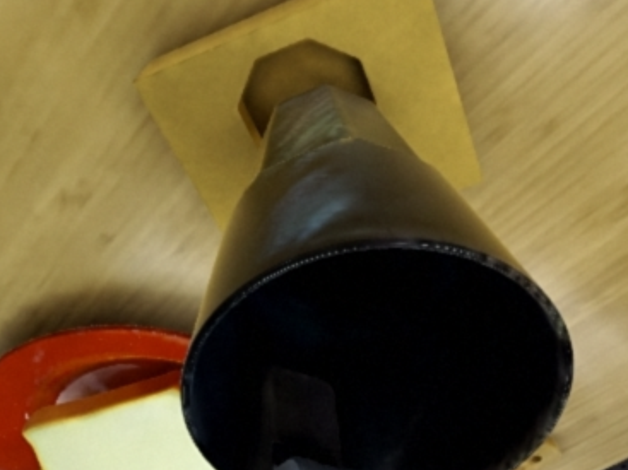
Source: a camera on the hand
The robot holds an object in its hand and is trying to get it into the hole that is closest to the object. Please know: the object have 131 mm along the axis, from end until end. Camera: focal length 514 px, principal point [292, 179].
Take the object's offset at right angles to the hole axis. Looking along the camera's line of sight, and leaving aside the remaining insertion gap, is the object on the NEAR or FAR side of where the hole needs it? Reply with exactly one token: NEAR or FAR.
FAR
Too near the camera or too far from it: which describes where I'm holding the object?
Too far from it.
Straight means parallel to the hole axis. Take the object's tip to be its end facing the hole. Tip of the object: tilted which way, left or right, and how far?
4° to the left
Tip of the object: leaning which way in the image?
Left
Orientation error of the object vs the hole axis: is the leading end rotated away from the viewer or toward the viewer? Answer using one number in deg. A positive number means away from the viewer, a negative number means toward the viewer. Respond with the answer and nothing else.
3
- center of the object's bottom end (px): [323, 145]
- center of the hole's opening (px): [307, 108]
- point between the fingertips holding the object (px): [285, 390]
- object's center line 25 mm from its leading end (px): [328, 171]
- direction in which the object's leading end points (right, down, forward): [-0.02, -0.45, 0.89]
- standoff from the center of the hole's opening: 7 mm
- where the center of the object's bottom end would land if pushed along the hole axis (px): [323, 138]
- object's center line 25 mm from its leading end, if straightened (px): [324, 174]
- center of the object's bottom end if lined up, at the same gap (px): [307, 114]
